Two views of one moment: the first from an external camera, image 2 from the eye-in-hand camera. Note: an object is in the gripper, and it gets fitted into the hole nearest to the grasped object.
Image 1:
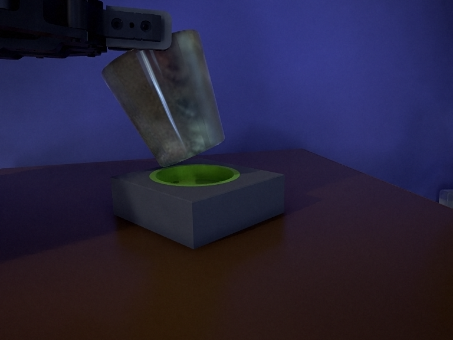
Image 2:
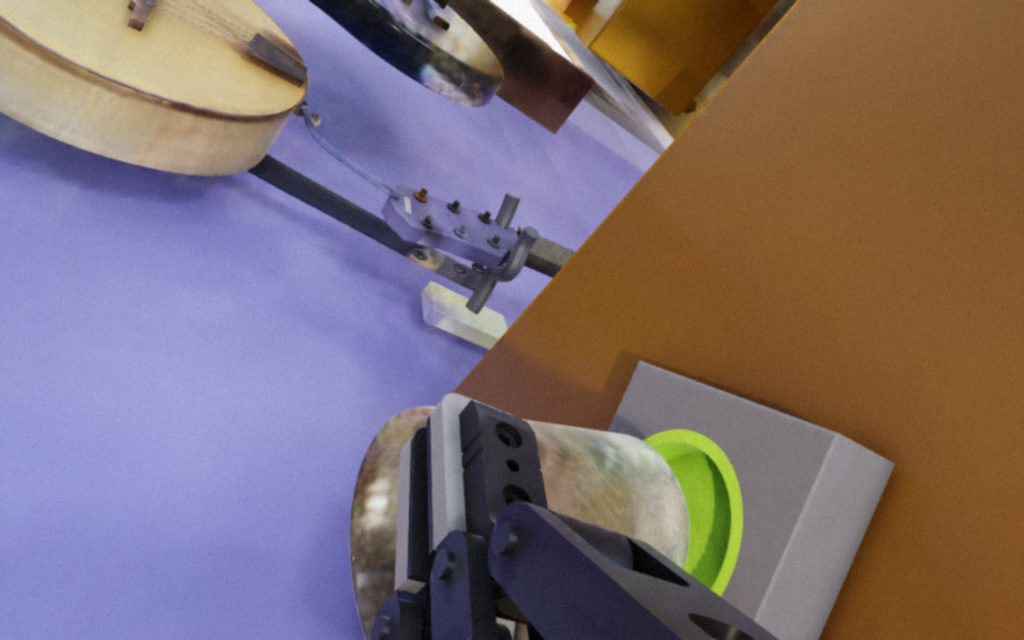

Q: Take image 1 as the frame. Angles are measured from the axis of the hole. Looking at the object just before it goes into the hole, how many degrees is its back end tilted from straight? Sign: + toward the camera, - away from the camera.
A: -7°
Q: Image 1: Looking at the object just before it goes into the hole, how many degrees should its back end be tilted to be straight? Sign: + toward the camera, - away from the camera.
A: +7°
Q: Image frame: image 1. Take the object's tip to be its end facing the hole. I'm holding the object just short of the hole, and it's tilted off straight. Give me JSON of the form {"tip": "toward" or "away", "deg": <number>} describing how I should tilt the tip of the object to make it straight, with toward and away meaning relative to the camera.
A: {"tip": "away", "deg": 7}
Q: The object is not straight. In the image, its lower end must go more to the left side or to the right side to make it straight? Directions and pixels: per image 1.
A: left
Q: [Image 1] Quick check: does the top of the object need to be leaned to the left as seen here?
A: No.
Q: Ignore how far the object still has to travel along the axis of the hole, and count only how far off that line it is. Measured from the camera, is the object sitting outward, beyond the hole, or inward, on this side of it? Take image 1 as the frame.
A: Inward
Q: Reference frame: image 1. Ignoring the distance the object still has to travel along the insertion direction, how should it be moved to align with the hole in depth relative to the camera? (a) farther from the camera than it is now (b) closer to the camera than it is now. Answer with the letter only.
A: a
